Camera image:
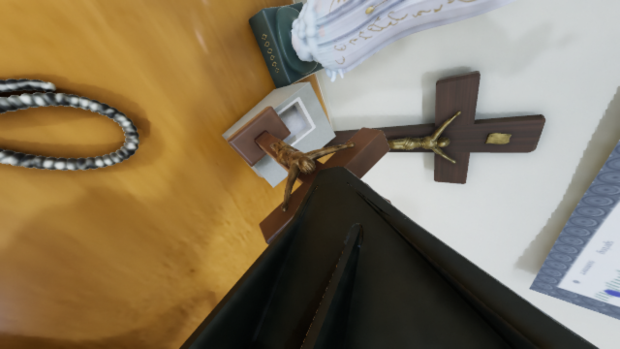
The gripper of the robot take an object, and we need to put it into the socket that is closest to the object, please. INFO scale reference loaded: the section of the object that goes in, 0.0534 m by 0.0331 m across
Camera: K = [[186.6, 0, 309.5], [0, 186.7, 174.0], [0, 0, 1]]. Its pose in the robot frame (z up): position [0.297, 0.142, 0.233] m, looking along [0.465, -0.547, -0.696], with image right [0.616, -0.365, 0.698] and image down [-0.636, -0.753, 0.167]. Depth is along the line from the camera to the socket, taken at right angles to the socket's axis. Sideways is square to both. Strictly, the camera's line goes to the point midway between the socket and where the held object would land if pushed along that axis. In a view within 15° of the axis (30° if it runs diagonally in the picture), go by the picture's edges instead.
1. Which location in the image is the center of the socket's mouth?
(286, 129)
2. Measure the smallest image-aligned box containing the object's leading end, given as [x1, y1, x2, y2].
[225, 105, 287, 164]
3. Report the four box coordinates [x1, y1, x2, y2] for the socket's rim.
[256, 100, 312, 157]
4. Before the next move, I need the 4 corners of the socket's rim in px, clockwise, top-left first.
(256, 132), (297, 100), (312, 127), (275, 157)
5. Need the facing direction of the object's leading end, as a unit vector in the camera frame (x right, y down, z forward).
[-0.45, -0.30, 0.84]
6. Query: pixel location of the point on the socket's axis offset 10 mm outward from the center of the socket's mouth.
(289, 131)
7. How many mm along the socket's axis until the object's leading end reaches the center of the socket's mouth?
Can't tell exactly from this far: roughly 0 to 15 mm. A closer look would help.
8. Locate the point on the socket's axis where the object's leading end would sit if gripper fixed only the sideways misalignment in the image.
(287, 130)
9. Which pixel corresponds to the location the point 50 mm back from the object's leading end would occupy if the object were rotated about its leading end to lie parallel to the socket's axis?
(273, 147)
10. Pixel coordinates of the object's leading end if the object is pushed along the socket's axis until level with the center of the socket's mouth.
(257, 134)
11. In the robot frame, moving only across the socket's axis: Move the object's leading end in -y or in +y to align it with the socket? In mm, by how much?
-y, 10.6 mm
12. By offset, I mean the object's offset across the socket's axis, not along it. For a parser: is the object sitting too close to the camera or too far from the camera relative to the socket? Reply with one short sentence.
It is too close to the camera.
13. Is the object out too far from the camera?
No
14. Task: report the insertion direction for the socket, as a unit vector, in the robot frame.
[0.33, 0.00, -0.95]
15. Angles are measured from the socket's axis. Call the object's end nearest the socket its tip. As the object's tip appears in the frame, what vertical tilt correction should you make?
Tip tilted up
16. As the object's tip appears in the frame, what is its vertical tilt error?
Tip tilted down
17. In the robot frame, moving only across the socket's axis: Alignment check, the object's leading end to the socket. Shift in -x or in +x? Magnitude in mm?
+x, 28.4 mm
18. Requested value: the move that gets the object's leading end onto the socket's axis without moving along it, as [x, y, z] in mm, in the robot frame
[28.4, -10.6, 9.8]
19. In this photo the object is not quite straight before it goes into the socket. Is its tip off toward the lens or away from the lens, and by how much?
Away from the lens, 3°
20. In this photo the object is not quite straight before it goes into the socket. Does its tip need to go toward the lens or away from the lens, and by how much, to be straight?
Toward the lens, 3°
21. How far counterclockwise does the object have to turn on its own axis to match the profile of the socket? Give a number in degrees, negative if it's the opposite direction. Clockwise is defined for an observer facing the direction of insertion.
-2
